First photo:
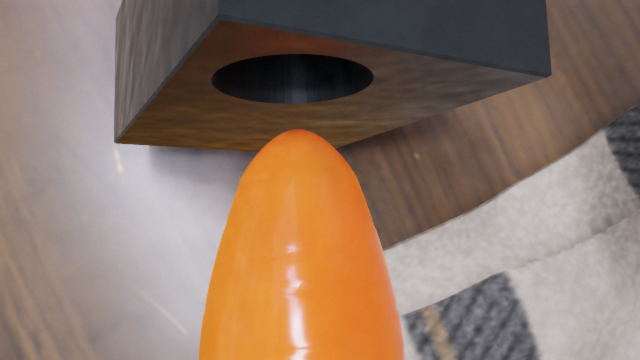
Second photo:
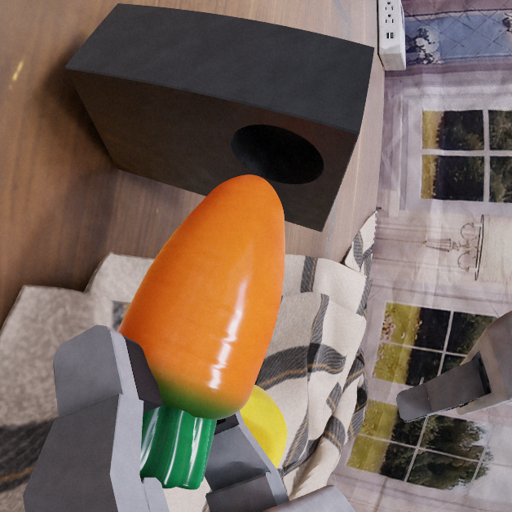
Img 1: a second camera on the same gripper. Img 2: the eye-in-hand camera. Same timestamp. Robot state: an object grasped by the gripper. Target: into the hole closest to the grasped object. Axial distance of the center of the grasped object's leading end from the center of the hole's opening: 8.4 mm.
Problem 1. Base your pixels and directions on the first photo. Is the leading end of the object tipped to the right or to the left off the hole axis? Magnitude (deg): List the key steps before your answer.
Leading end at (297, 130)
30 mm back along its center line: (300, 284)
If it were straight, that would be at (301, 284)
The difference has a component of 0.7 px to the left
At about 5.26 px/mm, that's 0.7 / 5.26 = 0.1 mm
Its tail end leans asin(0.1 / 30) = 0° that way
=> 0 degrees
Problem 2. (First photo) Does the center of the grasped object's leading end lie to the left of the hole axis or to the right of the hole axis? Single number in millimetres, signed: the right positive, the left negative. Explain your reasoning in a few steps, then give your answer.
Leading end at (297, 130), hole at (292, 82)
Gap along the axis ≈ 8.4 mm
Pushed straight in, it lands at (296, 88)
Its miss has a component of 3.5 px to the right
Scale that way ≈ 5.13 px/mm
Offset = 3.5 / 5.13 = 0.7 mm
=> 0.7
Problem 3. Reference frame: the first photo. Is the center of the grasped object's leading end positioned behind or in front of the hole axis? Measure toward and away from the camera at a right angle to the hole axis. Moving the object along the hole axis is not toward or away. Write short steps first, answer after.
The first photo: leading end at (297, 130), hole at (292, 82)
The second photo: leading end at (257, 179), hole at (276, 156)
Let g be the gap along the axis, d the offset away from the first photo's camera, and s the offset to the right in the first photo
s ≈ 0.7 mm
In the first photo it looks 9.3 mm out along the axis: 0.96 g + 0.29 d = 9.3
In the second photo it looks -3.1 mm across the axis (right is positive): -0.82 d + 0.57 s = -3.1
Solving: g = 8.4 mm, d = 4.3 mm
=> Behind
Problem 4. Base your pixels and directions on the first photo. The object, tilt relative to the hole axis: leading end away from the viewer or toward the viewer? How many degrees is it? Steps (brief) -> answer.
If it were straight, the object would be seen about 78° from end-on
It's seen about 78° from end-on
Its tail end leans 78 - 78 = 0°
=> 0 degrees
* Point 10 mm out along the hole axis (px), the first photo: (294, 133)
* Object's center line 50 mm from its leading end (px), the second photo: (198, 328)
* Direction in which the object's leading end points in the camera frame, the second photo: [0.38, -0.83, 0.40]
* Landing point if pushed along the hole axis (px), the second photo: (265, 158)
